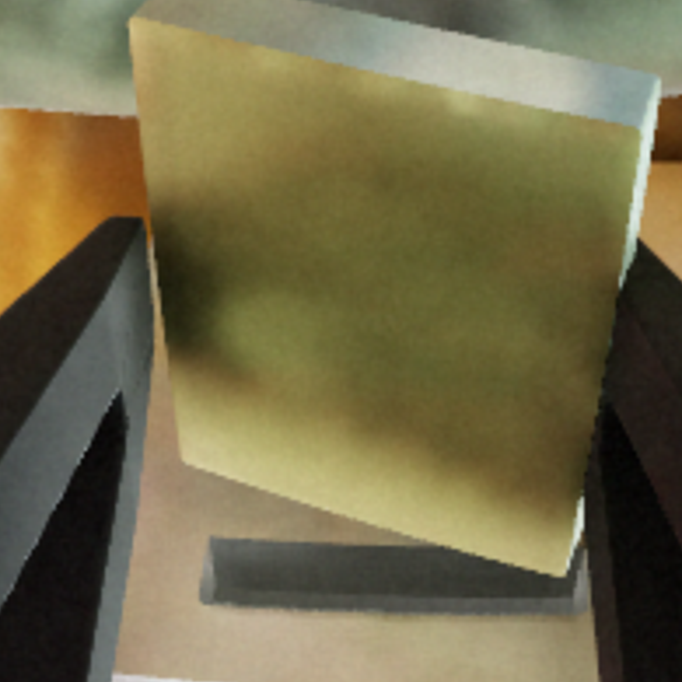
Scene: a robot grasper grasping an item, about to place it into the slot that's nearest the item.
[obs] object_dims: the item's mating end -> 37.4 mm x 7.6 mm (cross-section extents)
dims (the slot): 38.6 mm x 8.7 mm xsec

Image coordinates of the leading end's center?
(378, 497)
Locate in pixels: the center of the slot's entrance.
(394, 579)
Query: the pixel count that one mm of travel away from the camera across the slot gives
8.0
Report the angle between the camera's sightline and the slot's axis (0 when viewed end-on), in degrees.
33°
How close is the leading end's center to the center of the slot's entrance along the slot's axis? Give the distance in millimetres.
16 mm
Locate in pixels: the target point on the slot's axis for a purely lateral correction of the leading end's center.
(396, 490)
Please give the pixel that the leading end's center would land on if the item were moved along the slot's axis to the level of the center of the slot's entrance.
(377, 586)
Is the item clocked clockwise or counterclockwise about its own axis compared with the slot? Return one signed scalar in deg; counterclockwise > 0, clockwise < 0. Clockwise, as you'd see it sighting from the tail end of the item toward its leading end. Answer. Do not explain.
-19
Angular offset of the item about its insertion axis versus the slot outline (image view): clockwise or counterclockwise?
clockwise
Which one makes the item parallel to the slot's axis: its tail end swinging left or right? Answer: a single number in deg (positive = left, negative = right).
0
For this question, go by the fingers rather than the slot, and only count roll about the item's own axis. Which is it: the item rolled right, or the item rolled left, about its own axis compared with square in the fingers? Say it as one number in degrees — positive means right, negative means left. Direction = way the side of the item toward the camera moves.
-21
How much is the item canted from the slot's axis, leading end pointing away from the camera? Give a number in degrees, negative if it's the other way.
-1
